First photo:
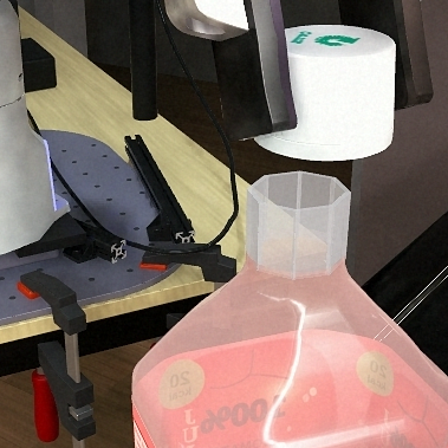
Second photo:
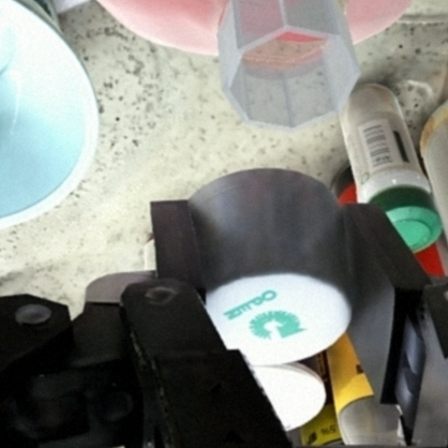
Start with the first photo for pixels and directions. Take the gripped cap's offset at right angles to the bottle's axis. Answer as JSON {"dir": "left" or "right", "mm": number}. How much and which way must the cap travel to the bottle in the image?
{"dir": "left", "mm": 5.0}

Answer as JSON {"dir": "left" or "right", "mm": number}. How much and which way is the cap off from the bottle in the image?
{"dir": "right", "mm": 5.0}

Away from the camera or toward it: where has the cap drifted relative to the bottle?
Toward it

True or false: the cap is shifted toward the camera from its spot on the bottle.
True
